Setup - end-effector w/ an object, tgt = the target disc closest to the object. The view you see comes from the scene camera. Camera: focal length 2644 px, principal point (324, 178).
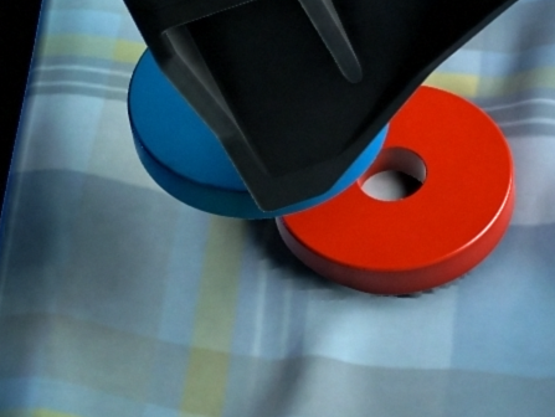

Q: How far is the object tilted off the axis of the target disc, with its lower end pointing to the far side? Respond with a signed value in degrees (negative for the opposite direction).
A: 1
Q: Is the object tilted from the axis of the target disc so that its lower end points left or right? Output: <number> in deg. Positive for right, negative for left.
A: -1
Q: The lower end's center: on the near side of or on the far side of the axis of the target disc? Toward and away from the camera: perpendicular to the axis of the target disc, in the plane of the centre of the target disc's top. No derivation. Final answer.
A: near side
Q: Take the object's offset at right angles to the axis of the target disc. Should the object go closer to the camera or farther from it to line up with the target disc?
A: Farther
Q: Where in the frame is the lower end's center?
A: (261, 118)
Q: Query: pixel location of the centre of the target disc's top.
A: (391, 173)
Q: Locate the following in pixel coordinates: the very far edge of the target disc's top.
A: (376, 82)
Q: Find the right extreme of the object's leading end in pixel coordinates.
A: (389, 101)
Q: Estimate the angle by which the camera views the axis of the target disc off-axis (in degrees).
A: 40 deg
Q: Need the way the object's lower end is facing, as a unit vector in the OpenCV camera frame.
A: [0.08, 0.62, 0.78]
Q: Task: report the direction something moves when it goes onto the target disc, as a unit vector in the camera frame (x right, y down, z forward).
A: [0.09, 0.63, 0.77]
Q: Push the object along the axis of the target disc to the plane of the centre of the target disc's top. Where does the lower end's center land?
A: (279, 222)
